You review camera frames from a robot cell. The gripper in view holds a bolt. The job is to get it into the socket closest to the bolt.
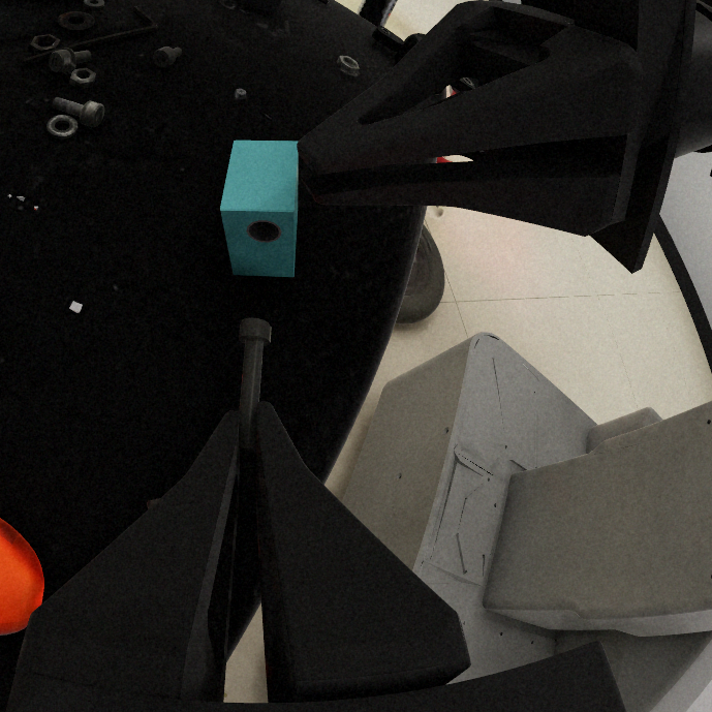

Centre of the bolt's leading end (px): (256, 322)
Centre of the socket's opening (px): (263, 231)
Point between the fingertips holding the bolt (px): (248, 423)
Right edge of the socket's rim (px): (279, 233)
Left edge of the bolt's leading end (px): (240, 321)
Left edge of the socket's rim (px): (248, 230)
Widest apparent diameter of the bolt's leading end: 31 px
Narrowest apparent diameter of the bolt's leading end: 12 px
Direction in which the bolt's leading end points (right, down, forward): [0.07, -0.91, 0.41]
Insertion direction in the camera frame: [0.06, -0.87, 0.49]
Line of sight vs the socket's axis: 51 degrees
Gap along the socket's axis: 3.04 cm
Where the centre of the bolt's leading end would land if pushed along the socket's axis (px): (265, 232)
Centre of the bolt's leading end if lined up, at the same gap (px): (254, 322)
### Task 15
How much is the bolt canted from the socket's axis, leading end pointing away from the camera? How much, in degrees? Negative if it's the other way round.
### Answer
-5
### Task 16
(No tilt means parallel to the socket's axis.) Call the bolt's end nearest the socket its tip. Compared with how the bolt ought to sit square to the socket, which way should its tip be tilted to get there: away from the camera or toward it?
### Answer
Away from the camera
